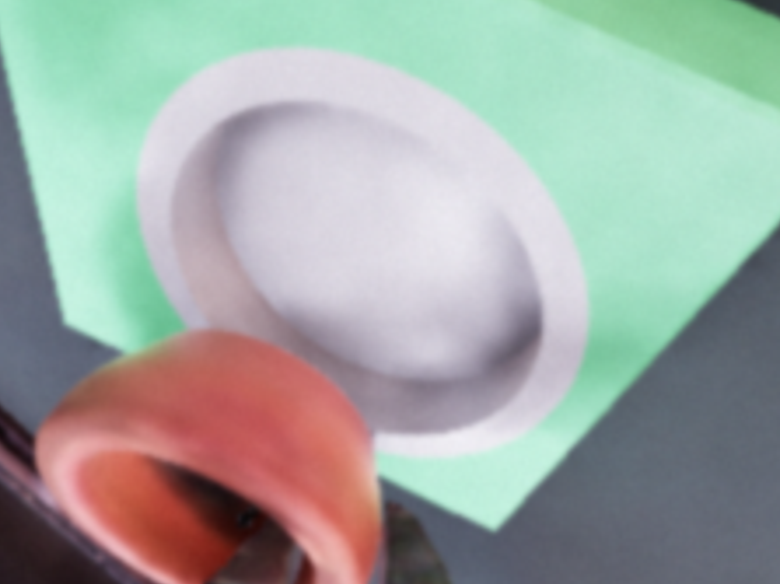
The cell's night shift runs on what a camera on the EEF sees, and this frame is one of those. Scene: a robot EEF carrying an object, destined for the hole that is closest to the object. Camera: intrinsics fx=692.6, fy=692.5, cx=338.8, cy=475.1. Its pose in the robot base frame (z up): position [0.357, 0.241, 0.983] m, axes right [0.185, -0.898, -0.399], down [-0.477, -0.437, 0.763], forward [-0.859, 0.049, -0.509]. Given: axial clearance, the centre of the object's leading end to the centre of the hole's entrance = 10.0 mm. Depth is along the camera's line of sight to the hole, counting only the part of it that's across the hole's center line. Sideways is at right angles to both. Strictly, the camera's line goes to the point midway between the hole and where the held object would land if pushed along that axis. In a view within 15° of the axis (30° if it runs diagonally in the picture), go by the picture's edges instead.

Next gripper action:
Swing the object's rear end 2 degrees to the left, pivoting on its leading end. Move the object 35 mm toward the viewer. Then push it straight in.
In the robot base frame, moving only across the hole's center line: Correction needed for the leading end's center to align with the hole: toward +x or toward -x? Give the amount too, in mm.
+x, 34 mm
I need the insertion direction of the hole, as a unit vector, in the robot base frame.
[0.00, 0.00, -1.00]
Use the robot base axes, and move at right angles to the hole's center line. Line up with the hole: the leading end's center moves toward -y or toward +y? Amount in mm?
-y, 9 mm
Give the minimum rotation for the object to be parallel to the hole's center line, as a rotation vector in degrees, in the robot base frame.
[-2, -1, 0]
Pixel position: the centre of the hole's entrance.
[344, 302]
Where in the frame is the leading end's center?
[261, 420]
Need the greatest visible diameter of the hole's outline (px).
409 px
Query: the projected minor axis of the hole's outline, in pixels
289 px
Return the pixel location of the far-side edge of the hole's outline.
[285, 395]
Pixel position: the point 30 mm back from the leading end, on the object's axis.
[197, 532]
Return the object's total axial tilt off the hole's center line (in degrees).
3 degrees
